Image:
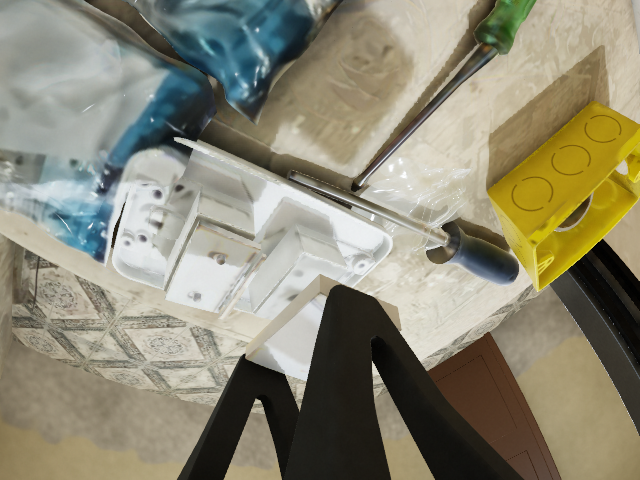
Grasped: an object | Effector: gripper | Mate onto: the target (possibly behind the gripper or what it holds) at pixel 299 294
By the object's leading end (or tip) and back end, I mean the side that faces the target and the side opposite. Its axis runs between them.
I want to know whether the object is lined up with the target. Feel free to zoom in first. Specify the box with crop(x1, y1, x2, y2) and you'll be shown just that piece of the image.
crop(120, 110, 480, 470)
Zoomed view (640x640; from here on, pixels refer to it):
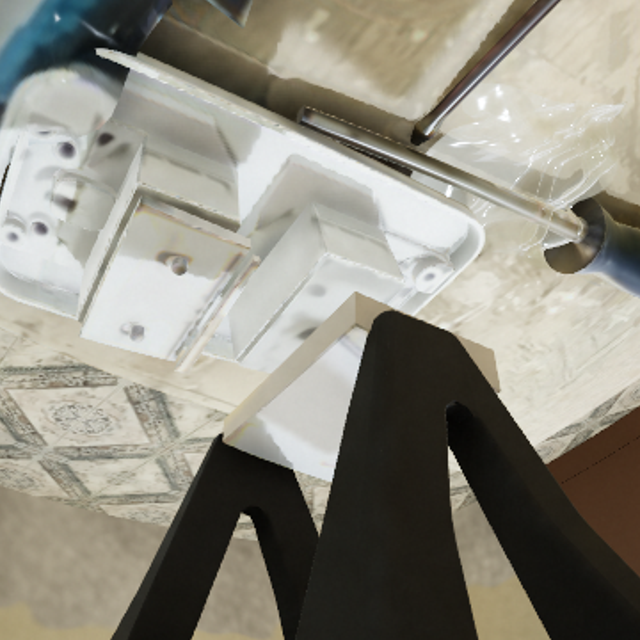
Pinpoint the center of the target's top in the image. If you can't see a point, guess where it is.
x=318, y=327
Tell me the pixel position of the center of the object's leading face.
x=347, y=391
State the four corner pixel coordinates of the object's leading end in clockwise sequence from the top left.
x=349, y=288, x=497, y=349, x=345, y=454, x=224, y=418
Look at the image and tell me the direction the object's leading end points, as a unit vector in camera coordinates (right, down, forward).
[0.00, -0.67, 0.74]
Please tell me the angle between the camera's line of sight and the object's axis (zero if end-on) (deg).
59 degrees
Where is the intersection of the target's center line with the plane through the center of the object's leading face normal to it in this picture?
x=346, y=453
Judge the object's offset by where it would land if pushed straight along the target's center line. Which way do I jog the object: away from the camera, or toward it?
away
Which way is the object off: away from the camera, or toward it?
toward
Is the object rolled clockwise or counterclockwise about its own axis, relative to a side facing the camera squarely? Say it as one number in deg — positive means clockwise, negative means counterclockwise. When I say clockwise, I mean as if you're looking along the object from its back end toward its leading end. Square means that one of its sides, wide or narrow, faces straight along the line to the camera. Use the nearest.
31
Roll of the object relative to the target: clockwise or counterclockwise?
Counterclockwise
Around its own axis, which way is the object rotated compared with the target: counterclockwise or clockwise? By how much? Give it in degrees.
Counterclockwise, 3 degrees
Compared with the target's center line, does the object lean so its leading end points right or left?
Right
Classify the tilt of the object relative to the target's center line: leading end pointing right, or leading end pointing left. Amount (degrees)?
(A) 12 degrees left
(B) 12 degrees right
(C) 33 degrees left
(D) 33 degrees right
B
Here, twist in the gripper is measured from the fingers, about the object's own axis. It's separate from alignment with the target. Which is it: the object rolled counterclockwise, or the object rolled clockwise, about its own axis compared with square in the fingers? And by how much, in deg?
Counterclockwise, 6 degrees
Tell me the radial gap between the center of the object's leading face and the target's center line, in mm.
26.6 mm
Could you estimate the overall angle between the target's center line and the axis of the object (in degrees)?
12 degrees
